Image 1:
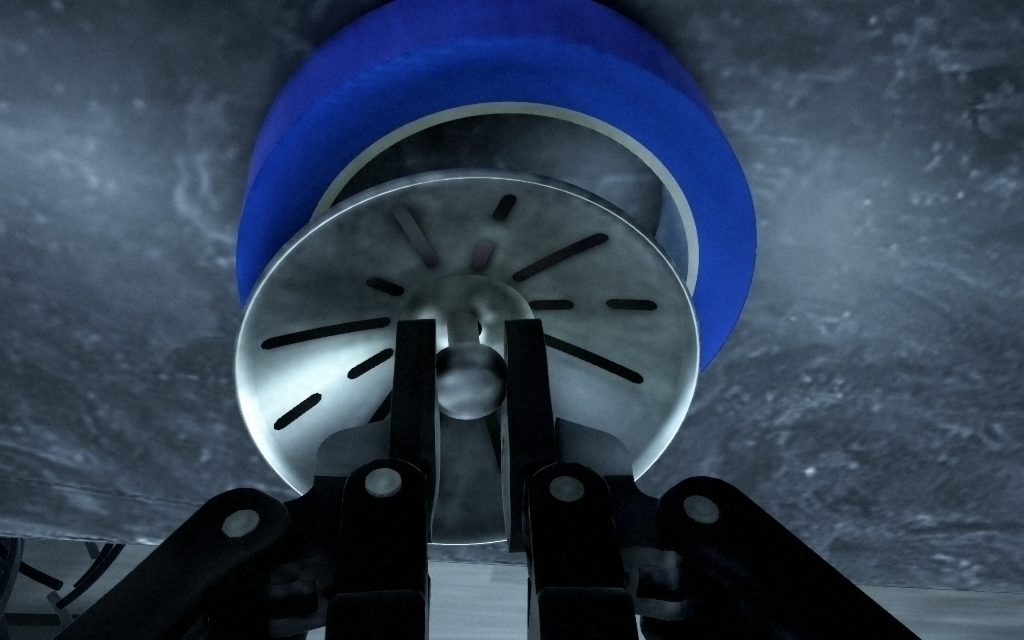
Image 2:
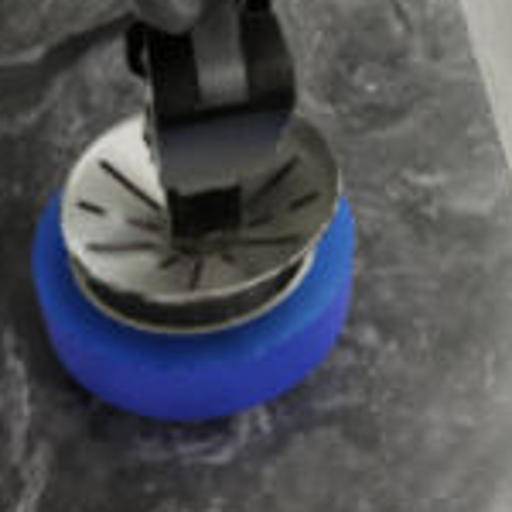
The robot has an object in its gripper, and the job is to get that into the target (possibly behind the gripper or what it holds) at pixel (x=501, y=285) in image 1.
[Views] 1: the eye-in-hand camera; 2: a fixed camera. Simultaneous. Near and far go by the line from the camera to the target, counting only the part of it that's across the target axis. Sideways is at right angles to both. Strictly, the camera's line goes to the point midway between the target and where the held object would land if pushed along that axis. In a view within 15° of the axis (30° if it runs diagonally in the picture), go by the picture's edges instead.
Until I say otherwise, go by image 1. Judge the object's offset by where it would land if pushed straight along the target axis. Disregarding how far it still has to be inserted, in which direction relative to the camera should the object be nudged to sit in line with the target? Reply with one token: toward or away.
toward
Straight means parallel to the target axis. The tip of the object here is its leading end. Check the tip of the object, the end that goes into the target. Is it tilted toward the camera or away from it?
Away from it
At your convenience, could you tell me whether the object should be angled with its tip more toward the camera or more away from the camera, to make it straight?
Toward
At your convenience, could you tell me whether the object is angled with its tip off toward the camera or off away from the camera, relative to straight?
Away
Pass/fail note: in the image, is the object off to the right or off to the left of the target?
Off to the left
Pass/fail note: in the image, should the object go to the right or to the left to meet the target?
To the right
